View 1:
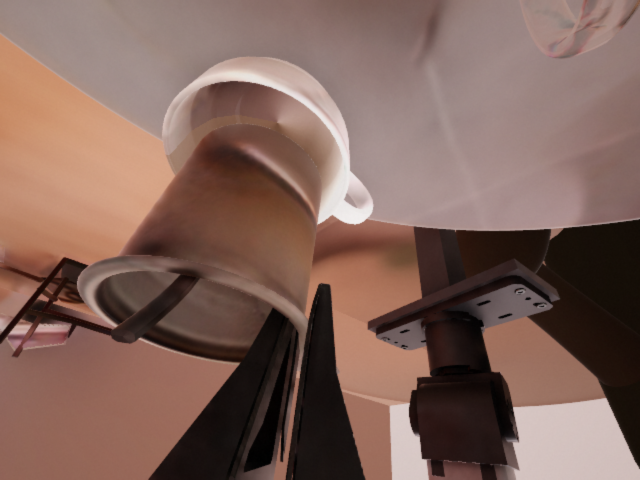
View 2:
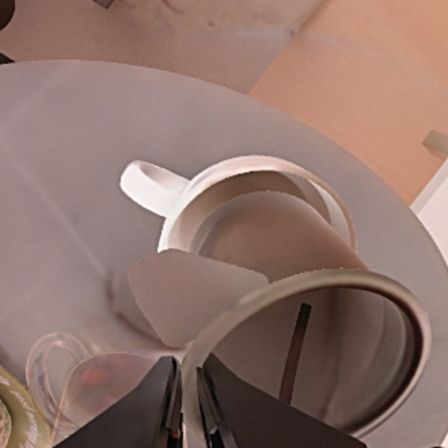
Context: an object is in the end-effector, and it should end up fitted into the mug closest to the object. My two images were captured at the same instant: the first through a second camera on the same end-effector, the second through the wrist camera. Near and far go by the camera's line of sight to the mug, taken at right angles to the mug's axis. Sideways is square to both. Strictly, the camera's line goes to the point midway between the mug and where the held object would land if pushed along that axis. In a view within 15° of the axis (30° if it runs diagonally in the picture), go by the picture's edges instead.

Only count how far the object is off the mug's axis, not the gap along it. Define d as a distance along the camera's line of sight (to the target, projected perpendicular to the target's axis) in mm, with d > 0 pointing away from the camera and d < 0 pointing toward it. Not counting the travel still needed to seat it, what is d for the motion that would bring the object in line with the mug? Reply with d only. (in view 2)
4.3

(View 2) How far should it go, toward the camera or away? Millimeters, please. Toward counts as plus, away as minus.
-4.3 mm
